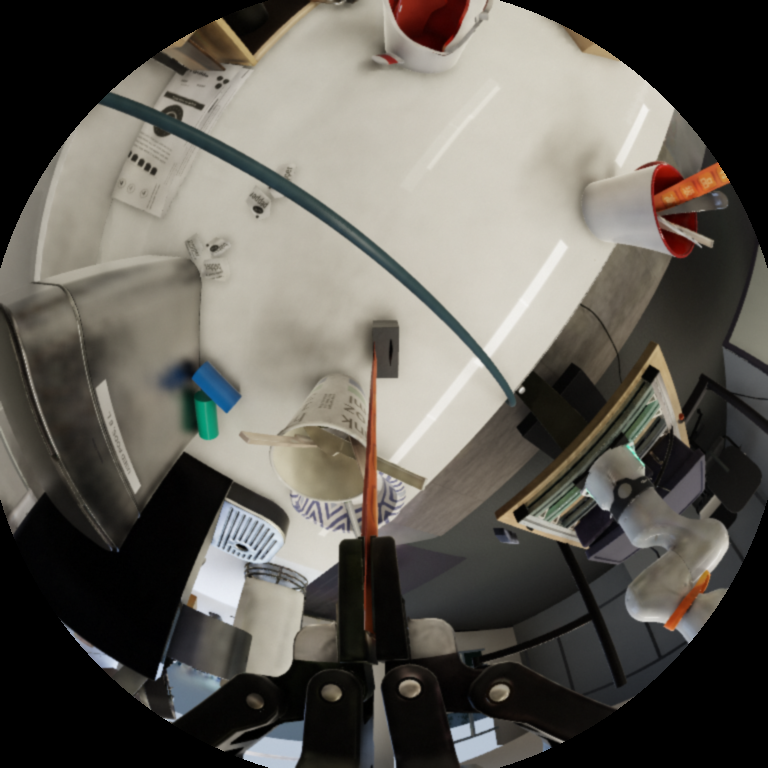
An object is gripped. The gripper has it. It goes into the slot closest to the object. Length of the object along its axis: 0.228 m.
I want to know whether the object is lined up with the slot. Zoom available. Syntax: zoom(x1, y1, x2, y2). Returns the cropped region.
zoom(310, 300, 410, 400)
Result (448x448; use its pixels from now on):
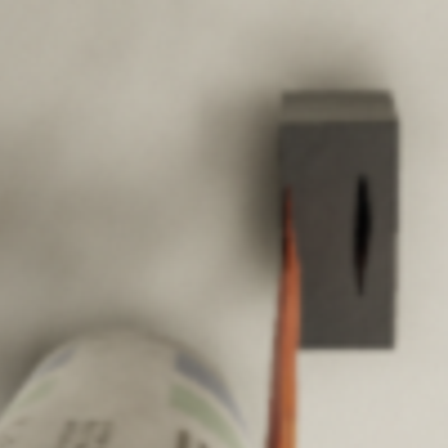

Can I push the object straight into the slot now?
No. Shift the object 15 mm right. Then push it straight in.

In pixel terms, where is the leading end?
[289, 244]

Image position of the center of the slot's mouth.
[362, 236]

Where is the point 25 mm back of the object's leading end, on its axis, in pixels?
[288, 287]

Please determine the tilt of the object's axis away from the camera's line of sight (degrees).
19

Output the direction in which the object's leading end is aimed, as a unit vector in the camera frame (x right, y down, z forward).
[-0.02, -0.42, 0.91]

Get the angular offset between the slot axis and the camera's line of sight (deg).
20

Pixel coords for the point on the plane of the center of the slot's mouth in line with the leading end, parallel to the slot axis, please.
[289, 242]
